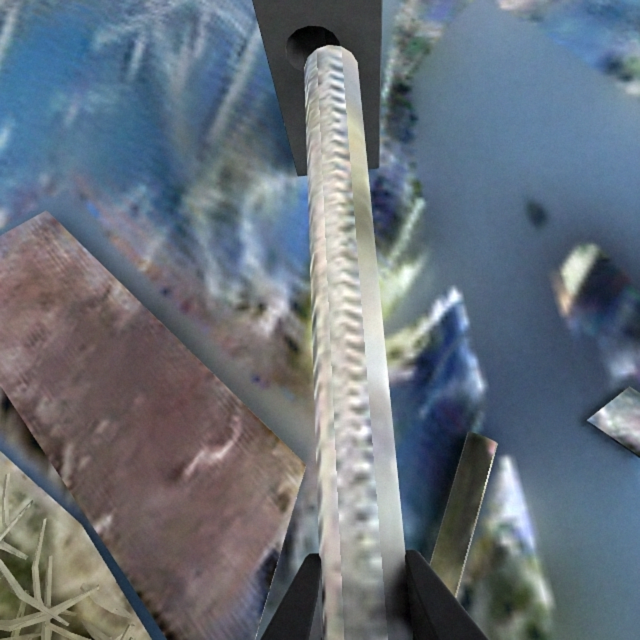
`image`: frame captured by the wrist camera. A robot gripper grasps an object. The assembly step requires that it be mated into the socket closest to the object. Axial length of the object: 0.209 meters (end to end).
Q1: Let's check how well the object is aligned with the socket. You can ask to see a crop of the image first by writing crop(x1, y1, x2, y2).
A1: crop(170, 0, 480, 310)
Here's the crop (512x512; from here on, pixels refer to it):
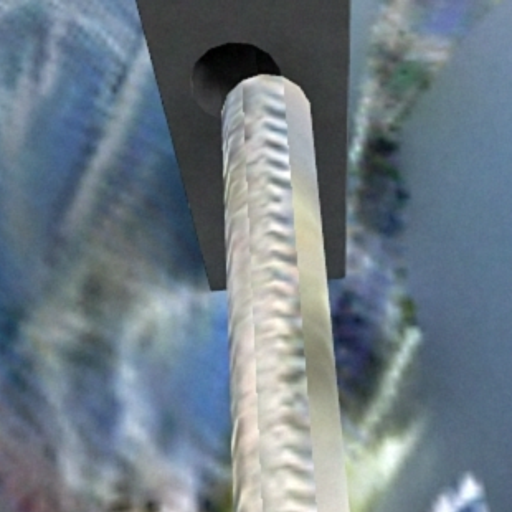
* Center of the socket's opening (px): (235, 83)
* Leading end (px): (266, 115)
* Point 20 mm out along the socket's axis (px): (239, 161)
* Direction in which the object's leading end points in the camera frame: [-0.03, -0.91, 0.41]
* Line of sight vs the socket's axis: 43°
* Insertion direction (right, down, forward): [-0.04, -0.95, 0.31]
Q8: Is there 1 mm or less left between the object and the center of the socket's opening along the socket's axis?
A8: No
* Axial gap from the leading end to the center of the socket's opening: 10.8 mm
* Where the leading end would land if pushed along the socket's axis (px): (263, 74)
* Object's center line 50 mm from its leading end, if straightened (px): (279, 332)
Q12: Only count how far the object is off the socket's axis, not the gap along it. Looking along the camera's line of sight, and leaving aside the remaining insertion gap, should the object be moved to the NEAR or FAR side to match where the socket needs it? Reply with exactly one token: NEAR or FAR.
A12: FAR
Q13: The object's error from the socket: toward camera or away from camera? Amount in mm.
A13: Toward camera, 1.8 mm.
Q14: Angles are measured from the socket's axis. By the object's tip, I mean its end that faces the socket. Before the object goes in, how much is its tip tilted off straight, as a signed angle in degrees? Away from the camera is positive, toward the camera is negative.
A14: +6°
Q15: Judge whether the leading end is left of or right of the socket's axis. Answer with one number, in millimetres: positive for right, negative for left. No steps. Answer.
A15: 5.9
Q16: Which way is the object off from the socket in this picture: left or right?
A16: right
